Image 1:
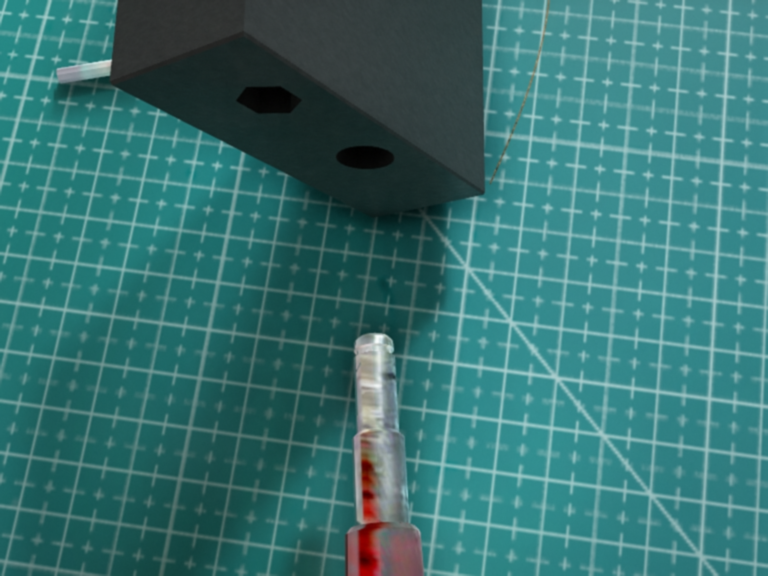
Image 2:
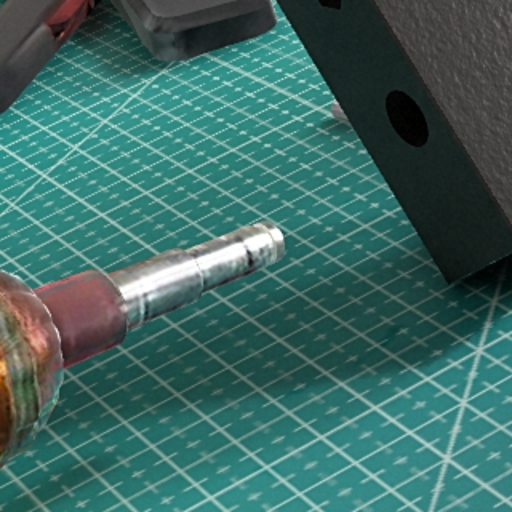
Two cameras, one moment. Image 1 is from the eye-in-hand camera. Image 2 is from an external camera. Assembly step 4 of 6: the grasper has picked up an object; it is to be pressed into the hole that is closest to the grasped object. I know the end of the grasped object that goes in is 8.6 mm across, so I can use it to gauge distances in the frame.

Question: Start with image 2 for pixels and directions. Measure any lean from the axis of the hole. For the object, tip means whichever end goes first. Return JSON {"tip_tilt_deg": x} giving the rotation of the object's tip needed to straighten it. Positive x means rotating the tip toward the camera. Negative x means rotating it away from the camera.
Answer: {"tip_tilt_deg": 9}

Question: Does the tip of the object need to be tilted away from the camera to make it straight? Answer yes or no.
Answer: no

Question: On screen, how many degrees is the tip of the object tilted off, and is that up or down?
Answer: 7°, down

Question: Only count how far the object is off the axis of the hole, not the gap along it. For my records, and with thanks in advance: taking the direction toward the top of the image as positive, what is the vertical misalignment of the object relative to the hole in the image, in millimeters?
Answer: -6.0 mm
